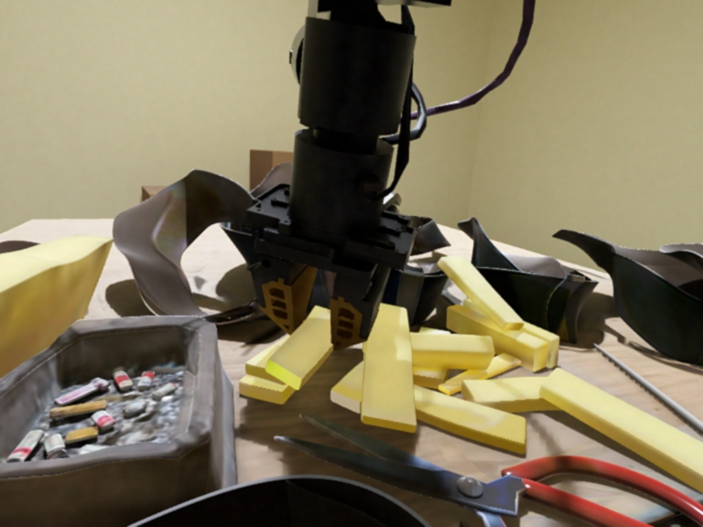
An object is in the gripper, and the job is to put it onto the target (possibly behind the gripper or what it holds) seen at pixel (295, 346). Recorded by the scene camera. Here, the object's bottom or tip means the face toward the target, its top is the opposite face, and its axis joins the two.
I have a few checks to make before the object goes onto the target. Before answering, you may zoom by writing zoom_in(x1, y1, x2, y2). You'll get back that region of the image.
zoom_in(220, 250, 410, 440)
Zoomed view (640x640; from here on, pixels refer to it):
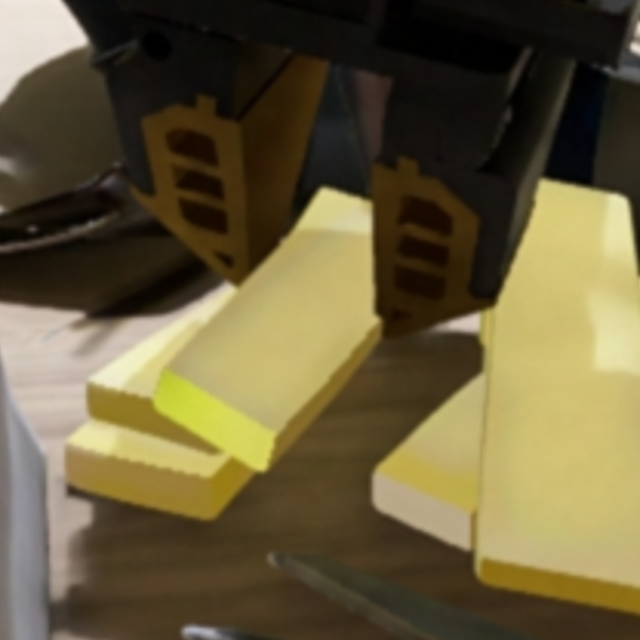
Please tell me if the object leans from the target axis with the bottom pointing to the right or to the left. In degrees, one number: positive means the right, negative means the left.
-8
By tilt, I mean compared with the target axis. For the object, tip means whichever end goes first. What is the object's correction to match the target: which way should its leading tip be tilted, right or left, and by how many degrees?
Right, 8 degrees
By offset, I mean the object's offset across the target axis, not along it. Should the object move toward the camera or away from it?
away
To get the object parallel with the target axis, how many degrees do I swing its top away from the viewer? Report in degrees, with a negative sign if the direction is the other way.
6
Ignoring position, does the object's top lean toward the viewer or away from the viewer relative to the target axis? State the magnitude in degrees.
toward, 6 degrees
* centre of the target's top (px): (254, 324)
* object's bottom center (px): (304, 331)
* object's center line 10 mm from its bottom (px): (312, 290)
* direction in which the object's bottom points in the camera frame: [-0.21, 0.92, 0.32]
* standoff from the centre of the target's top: 7.3 mm
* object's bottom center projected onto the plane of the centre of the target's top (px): (302, 363)
